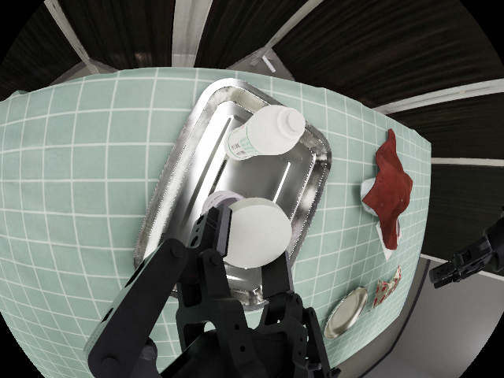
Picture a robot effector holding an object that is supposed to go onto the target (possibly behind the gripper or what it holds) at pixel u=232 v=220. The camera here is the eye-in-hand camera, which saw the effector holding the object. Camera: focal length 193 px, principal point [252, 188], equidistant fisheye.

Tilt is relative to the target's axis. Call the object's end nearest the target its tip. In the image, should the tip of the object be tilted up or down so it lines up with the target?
down
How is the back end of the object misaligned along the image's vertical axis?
Tilted down
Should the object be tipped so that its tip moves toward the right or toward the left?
Its tip should move toward the left.
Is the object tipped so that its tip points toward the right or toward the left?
Its tip points toward the right.
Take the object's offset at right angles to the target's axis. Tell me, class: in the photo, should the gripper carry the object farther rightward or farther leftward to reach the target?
It should carry it farther leftward.
